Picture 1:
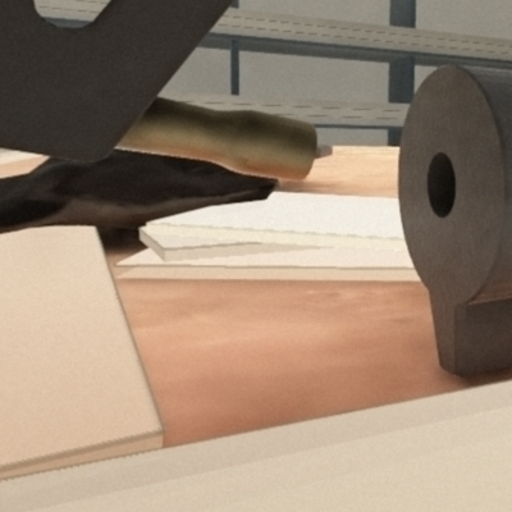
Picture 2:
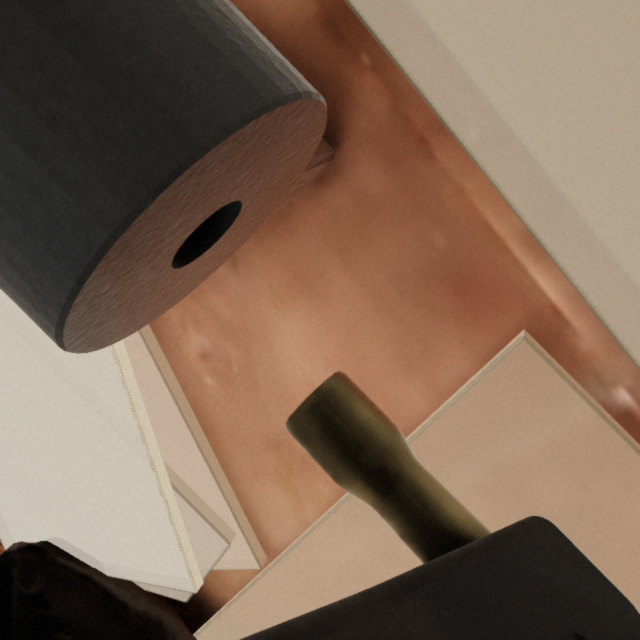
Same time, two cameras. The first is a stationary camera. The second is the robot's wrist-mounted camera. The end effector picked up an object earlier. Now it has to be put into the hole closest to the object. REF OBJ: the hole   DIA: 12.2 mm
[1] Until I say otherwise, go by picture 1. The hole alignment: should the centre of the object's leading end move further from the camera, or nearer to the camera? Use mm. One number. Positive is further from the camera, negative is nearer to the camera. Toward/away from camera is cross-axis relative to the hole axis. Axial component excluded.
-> -1.2
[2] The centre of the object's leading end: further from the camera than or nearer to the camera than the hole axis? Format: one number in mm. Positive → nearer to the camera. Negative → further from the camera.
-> -1.2
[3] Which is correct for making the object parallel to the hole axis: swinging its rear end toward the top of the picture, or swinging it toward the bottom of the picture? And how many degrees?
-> 10° down
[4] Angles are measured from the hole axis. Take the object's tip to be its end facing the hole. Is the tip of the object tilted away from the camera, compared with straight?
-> Yes
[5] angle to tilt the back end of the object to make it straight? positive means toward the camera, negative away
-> -8°
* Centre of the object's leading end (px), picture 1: (307, 152)
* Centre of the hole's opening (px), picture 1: (440, 185)
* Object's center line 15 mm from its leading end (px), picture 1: (209, 134)
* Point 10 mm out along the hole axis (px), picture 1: (389, 186)
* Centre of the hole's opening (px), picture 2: (207, 235)
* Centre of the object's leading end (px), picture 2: (311, 396)
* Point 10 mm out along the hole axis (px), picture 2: (261, 290)
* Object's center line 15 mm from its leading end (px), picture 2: (400, 488)
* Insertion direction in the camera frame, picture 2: [-0.70, -0.71, -0.02]
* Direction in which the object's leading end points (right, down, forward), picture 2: [-0.70, -0.69, 0.20]
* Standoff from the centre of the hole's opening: 24.0 mm
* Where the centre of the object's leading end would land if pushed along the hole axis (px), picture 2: (173, 257)
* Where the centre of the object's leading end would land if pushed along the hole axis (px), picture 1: (437, 152)
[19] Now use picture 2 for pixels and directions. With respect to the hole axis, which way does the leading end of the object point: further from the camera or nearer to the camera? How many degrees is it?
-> 13° further
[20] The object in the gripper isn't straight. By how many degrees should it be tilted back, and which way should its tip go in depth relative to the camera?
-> 13°, tip toward the camera
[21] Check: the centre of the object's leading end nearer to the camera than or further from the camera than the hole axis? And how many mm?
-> 3.7 mm nearer
